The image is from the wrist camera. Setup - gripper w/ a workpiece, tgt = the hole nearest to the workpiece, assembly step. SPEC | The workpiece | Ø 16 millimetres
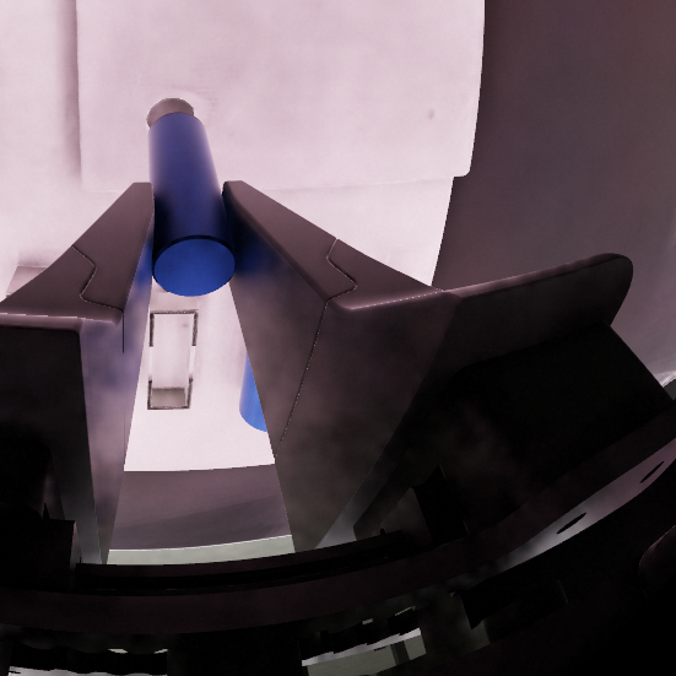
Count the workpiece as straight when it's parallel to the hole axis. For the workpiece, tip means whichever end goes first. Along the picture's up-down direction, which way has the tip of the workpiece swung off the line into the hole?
Upward

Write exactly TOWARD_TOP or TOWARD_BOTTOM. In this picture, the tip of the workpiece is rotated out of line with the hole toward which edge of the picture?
TOWARD_TOP

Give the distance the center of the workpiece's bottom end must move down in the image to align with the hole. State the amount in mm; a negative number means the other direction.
4
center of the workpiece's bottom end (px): (177, 138)
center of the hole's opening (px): (172, 123)
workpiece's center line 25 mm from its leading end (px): (184, 192)
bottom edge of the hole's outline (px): (171, 148)
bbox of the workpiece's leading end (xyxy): [147, 111, 206, 163]
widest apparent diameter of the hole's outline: 53 px
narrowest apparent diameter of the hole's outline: 51 px

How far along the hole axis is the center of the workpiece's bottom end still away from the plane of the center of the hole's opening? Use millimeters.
Can't tell exactly when looking along the axis: probably 26 to 44 mm. A look from the side would help.
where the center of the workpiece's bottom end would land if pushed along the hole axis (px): (169, 112)
